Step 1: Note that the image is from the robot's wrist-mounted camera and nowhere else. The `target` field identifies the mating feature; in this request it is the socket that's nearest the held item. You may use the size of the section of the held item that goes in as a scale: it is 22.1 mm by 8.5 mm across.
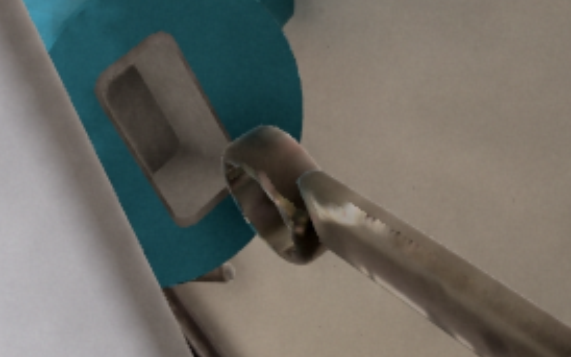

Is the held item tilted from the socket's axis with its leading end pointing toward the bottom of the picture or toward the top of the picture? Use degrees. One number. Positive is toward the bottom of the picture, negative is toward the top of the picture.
-7

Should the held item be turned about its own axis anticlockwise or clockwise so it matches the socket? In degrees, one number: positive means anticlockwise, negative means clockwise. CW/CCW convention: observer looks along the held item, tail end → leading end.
+4

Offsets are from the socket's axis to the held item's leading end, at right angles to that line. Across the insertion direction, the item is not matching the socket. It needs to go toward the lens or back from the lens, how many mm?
Toward the lens, 13.8 mm.

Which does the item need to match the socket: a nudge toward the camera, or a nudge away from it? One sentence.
It needs a nudge toward the camera.

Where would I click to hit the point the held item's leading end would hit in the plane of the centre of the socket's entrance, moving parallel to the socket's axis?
(237, 169)

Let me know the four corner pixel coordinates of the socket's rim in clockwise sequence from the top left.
(95, 88), (166, 33), (244, 170), (181, 225)

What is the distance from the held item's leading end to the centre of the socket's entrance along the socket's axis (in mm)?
2.3 mm

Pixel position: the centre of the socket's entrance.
(174, 131)

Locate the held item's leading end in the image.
(245, 172)

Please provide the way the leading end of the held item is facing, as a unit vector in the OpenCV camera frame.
[-0.58, -0.28, 0.77]

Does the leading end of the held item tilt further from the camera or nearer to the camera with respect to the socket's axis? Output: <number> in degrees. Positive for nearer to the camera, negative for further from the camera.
0

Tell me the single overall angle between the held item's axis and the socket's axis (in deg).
7°
